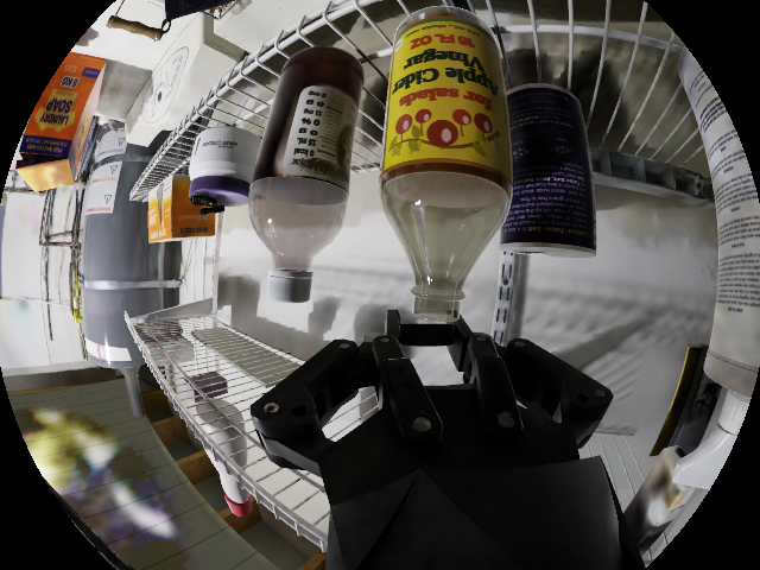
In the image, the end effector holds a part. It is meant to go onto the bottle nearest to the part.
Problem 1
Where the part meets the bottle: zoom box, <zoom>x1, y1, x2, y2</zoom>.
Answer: <zoom>370, 250, 490, 370</zoom>
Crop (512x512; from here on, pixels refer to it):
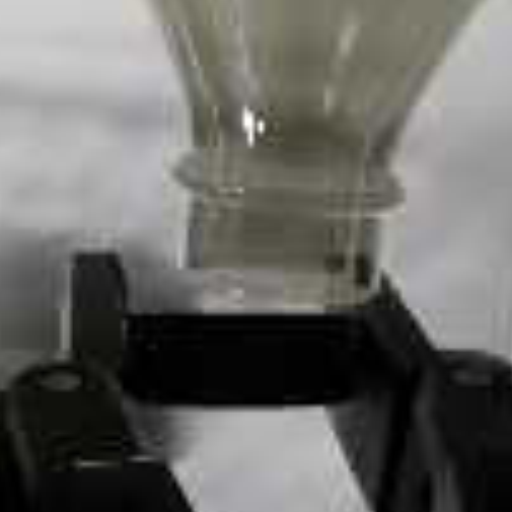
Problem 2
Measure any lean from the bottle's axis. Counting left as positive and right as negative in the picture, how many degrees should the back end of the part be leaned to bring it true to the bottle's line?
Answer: 6.5°
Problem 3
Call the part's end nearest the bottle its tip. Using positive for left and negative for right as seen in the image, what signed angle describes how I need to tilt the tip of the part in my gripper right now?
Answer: -6.5°
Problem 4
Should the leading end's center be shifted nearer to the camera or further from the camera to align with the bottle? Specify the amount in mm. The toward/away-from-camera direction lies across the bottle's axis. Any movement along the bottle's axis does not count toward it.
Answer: Hard to tell from this view: probably between 14 mm nearer and 2 mm further. I'd look again from closer, or from another side.
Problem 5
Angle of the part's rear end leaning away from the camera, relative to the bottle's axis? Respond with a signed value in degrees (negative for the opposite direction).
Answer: -12.6
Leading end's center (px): (241, 314)
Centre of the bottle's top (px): (276, 285)
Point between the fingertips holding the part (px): (219, 310)
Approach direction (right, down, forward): [0.09, -0.99, -0.07]
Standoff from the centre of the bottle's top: 6 mm
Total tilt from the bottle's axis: 14.2°
